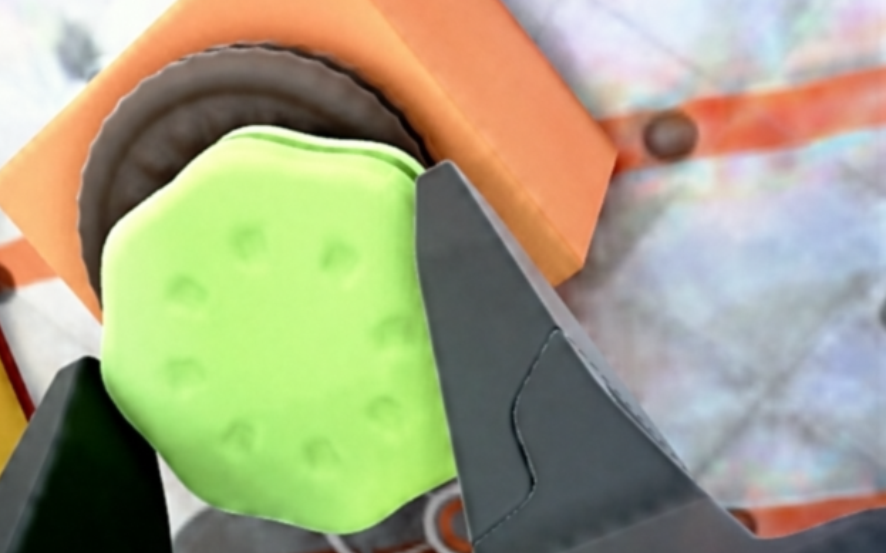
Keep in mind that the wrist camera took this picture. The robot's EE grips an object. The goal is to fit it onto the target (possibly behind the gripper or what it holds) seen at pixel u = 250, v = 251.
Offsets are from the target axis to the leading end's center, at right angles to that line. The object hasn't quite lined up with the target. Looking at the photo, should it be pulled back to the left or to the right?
It should be pulled back to the left.

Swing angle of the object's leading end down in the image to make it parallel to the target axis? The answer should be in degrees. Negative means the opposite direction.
0

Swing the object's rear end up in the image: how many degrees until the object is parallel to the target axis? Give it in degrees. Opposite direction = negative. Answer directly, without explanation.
0

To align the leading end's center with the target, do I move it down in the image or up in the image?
up
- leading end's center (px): (310, 321)
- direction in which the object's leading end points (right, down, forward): [0.24, -0.37, 0.90]
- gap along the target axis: 10 mm
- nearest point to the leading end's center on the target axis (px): (223, 278)
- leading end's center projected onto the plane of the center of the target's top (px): (333, 291)
